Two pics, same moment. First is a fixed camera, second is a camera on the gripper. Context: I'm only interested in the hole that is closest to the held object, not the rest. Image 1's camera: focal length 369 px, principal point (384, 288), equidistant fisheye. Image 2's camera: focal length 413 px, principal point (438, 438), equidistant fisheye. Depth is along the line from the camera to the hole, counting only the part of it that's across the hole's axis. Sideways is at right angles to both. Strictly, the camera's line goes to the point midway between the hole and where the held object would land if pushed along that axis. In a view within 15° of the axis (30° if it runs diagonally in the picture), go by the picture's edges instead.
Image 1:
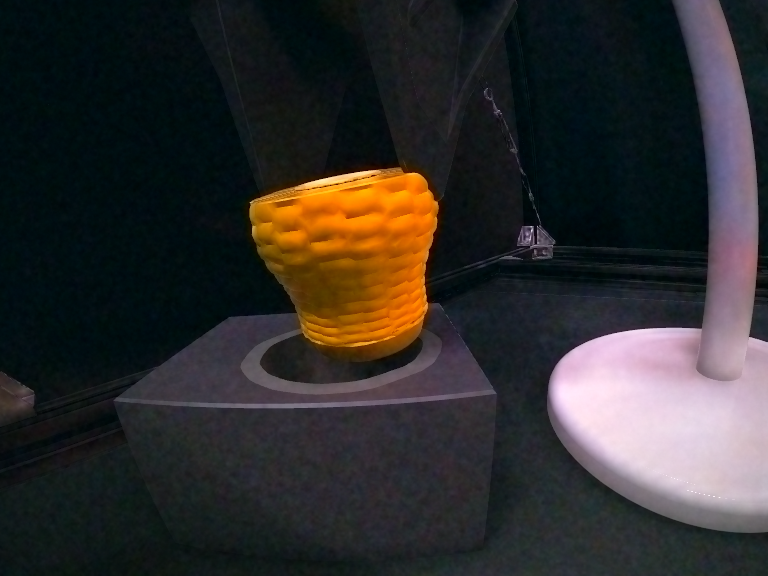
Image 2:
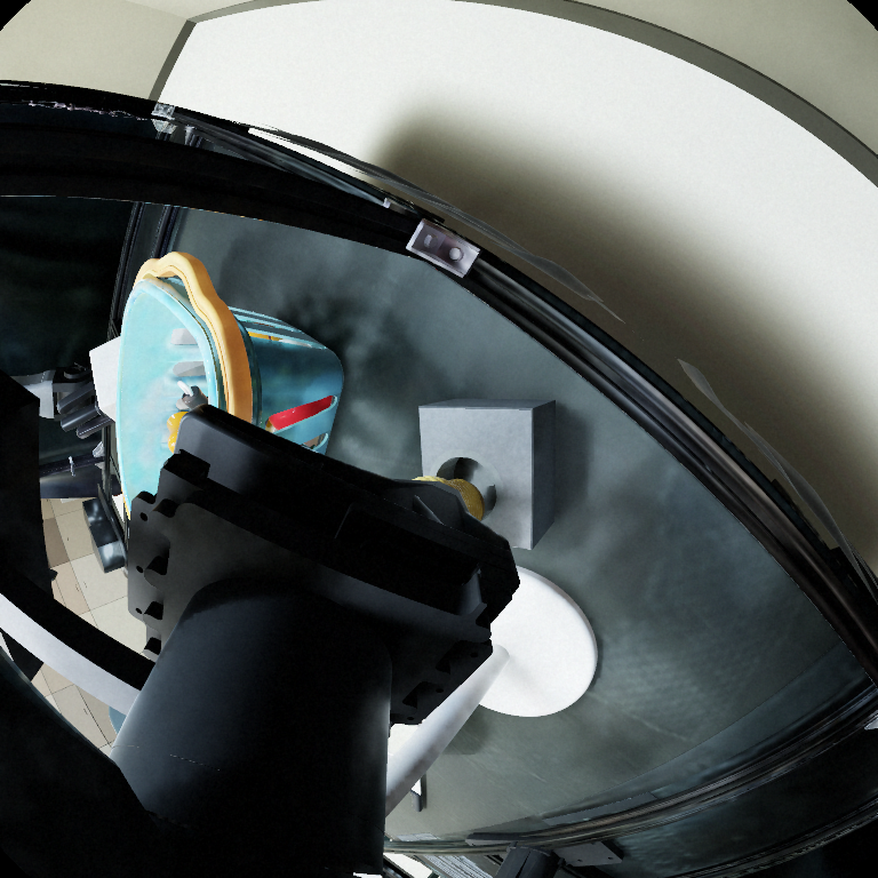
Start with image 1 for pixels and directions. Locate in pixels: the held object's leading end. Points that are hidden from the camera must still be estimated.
(368, 333)

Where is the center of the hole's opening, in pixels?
(340, 348)

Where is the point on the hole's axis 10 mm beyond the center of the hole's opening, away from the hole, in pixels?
(336, 306)

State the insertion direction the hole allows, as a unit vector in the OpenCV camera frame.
[0.07, 0.98, 0.19]

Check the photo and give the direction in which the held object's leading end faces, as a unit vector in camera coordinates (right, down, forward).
[0.16, 0.92, 0.36]

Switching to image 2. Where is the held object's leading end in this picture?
(466, 504)

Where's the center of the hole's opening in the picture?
(464, 490)

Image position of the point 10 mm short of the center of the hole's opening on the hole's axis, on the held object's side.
(455, 496)

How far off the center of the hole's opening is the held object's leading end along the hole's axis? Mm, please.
3 mm

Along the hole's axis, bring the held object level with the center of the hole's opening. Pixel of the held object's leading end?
(468, 502)

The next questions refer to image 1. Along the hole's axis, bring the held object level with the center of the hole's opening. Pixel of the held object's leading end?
(369, 343)

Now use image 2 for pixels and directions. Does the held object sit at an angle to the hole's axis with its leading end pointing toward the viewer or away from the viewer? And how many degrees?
toward, 5.7°

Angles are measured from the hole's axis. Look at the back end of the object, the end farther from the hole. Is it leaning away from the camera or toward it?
Away

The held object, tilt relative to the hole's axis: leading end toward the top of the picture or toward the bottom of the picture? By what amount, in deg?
down, 10.6°

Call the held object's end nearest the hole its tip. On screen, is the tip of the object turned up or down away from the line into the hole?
down

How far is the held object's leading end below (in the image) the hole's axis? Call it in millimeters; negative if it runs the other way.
7

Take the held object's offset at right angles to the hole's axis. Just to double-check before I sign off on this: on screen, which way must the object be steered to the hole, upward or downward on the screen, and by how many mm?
Upward, 7 mm

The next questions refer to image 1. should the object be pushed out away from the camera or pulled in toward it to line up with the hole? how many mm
pulled in toward the camera, 2 mm

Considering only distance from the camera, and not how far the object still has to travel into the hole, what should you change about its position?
Move it closer to the camera
